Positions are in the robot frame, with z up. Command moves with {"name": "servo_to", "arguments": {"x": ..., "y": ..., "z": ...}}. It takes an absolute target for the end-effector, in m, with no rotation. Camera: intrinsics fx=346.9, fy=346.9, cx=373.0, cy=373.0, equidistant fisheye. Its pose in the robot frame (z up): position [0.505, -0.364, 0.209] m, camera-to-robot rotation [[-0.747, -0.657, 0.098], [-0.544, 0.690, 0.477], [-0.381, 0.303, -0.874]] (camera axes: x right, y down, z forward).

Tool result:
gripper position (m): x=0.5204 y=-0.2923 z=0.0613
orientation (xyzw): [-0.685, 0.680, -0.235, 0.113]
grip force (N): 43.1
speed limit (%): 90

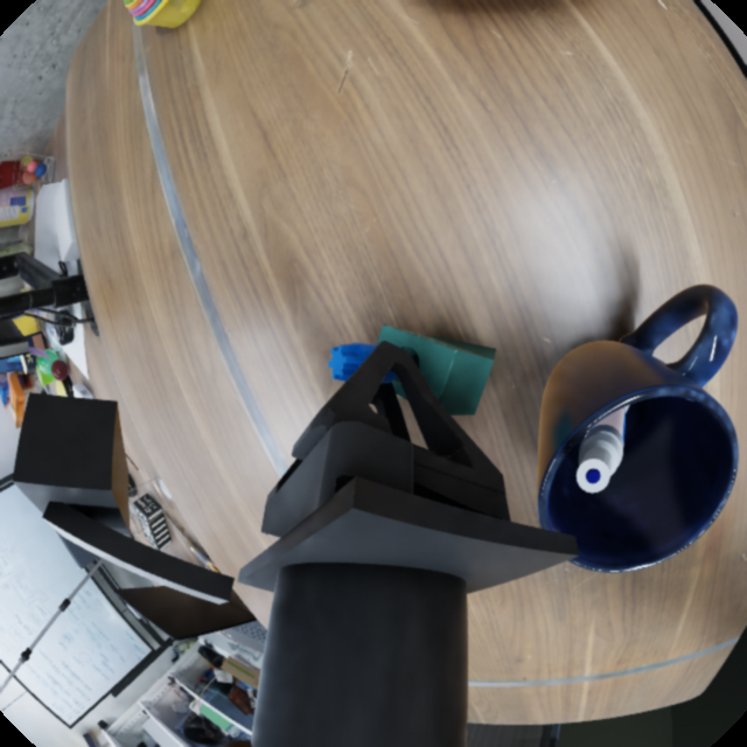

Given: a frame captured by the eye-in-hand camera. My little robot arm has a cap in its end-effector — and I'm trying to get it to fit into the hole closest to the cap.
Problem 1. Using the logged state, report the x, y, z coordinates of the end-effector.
x=0.5204 y=-0.2923 z=0.0613
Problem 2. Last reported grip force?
43.1 N
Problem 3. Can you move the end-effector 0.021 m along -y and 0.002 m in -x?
{"name": "servo_to", "arguments": {"x": 0.5184, "y": -0.3133, "z": 0.0613}}
